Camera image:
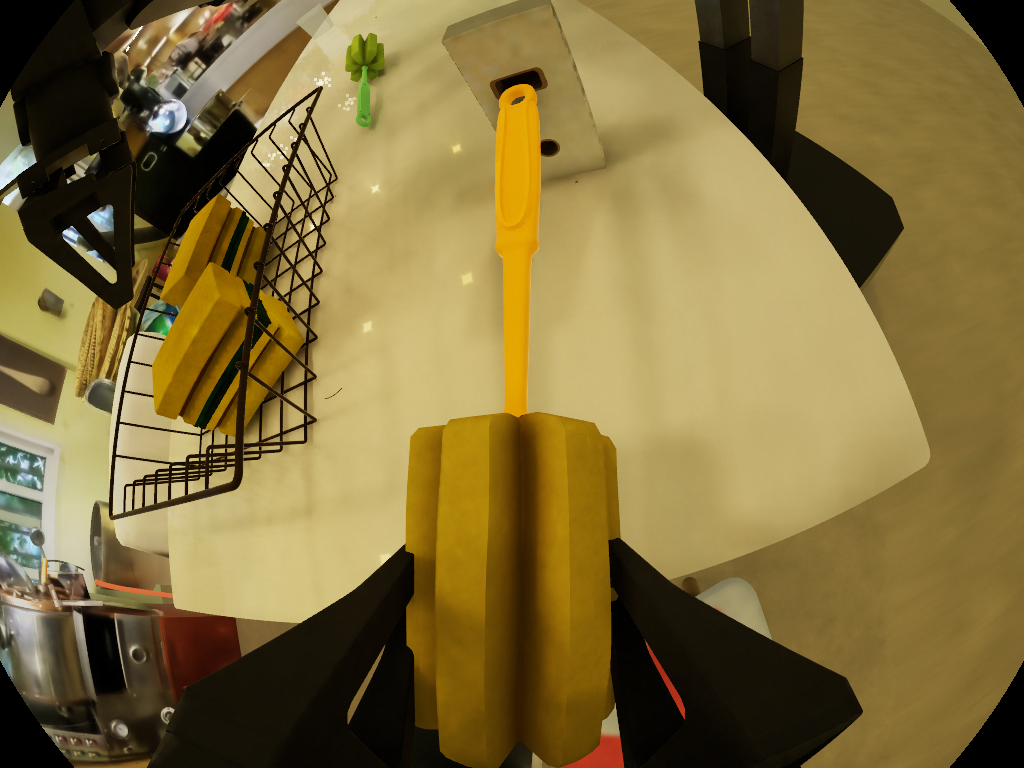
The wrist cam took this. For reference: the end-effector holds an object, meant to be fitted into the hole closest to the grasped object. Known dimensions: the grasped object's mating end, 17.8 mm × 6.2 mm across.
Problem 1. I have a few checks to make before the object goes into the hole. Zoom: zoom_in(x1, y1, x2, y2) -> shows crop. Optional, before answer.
zoom_in(460, 50, 580, 170)
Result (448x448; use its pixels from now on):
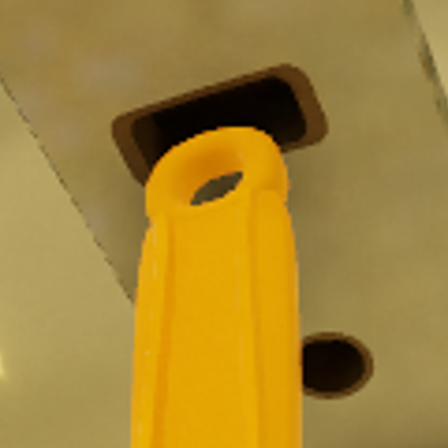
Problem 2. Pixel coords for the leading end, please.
[216, 145]
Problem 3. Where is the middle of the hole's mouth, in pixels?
[219, 127]
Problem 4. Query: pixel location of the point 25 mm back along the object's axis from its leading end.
[216, 241]
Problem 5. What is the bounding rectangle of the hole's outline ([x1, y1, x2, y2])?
[131, 76, 305, 178]
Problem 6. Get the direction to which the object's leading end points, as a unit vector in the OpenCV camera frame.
[0.01, -0.95, 0.31]
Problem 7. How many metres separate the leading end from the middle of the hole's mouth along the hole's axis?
0.0088 m
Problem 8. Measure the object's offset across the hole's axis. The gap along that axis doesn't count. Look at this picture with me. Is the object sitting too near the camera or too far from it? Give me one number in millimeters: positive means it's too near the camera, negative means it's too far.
+2.0 mm
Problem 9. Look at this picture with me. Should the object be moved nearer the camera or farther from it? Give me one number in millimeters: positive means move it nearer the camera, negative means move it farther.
-2.0 mm
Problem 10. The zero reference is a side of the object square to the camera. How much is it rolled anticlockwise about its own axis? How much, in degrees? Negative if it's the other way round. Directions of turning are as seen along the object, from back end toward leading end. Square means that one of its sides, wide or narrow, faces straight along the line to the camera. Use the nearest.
22
